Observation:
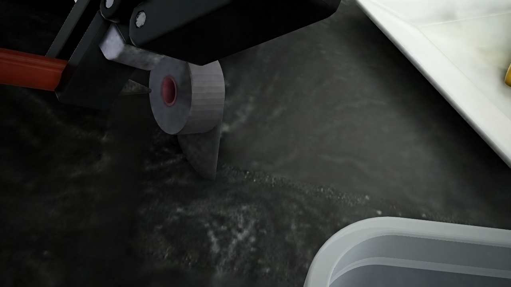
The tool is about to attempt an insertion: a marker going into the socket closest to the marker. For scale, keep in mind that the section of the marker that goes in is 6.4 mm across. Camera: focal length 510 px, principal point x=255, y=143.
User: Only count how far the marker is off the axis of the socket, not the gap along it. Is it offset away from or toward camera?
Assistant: Away
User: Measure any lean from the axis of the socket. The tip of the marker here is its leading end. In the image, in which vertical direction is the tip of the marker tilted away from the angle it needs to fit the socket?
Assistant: Down
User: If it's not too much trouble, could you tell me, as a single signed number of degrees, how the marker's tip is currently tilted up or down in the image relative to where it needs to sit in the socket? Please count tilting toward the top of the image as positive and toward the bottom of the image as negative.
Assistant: -9°
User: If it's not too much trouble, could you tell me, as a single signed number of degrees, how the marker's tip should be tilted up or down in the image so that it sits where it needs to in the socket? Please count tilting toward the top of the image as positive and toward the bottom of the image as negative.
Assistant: +9°
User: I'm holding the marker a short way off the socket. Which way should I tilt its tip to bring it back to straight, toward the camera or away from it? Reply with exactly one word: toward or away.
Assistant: toward
